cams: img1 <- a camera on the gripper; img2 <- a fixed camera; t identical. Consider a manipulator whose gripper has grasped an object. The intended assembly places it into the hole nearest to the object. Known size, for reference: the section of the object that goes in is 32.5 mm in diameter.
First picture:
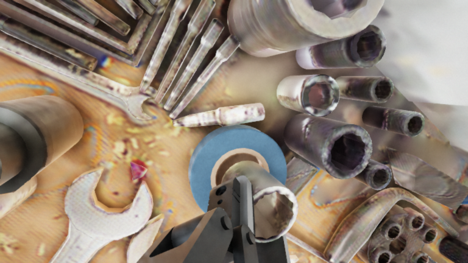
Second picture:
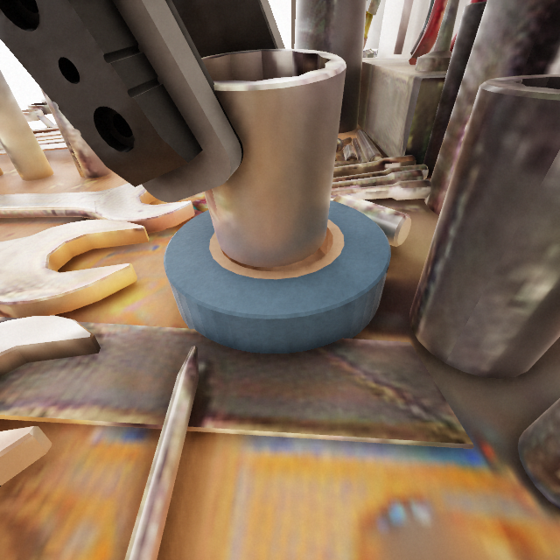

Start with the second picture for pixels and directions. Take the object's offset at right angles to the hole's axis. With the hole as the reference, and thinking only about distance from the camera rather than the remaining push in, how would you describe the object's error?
Closer to the camera than the target

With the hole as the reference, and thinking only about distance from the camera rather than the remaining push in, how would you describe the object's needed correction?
Further from the camera

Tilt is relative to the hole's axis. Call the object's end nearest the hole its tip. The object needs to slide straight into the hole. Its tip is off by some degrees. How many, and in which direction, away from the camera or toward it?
7 degrees, away from the camera.

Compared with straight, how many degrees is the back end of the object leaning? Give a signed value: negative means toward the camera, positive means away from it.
-7°

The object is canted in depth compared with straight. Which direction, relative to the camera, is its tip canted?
Away from the camera

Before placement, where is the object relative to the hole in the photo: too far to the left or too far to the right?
It's too far to the left.
